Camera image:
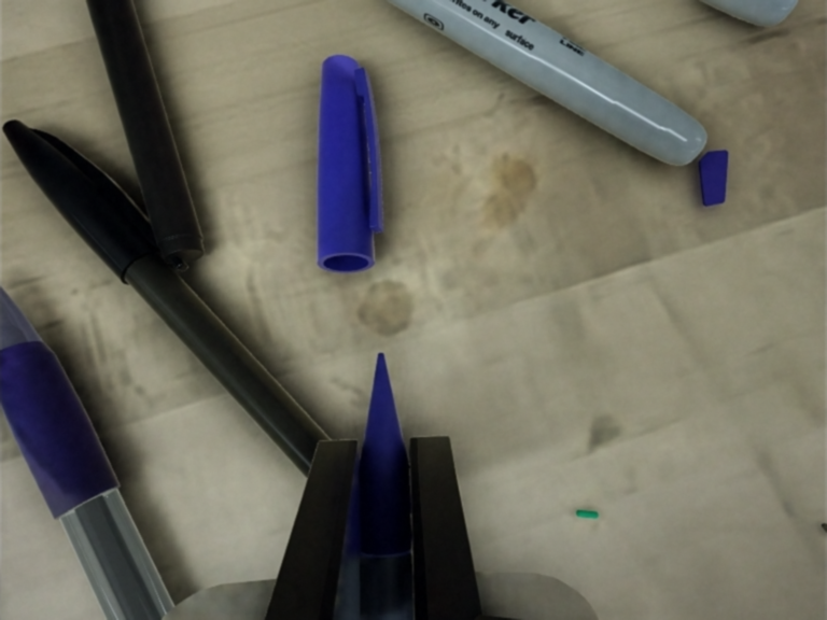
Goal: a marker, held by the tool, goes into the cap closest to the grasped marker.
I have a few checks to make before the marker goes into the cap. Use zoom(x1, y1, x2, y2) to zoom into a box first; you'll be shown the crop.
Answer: zoom(200, 120, 560, 480)
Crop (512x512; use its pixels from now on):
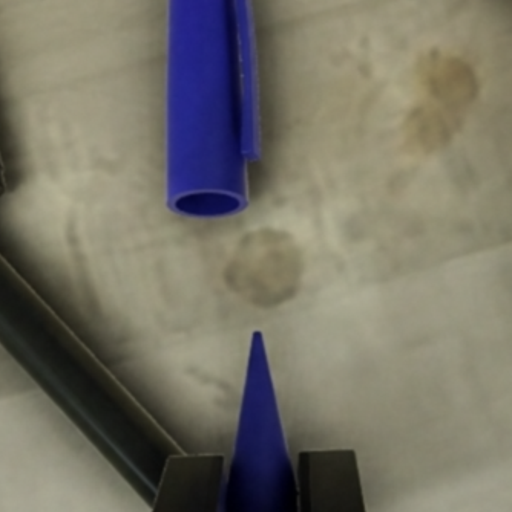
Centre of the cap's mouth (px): (207, 204)
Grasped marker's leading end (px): (257, 331)
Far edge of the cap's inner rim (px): (209, 215)
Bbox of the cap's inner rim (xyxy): [174, 192, 239, 215]
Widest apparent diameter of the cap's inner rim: 65 px
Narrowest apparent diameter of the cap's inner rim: 23 px
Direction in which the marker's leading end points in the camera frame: [-0.05, -0.97, 0.25]
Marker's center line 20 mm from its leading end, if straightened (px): (264, 498)
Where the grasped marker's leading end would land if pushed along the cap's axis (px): (250, 178)
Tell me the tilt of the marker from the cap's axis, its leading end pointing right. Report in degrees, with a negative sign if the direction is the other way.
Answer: 1
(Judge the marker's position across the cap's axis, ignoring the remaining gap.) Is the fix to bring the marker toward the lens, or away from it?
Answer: Away from the lens, 9.5 mm.
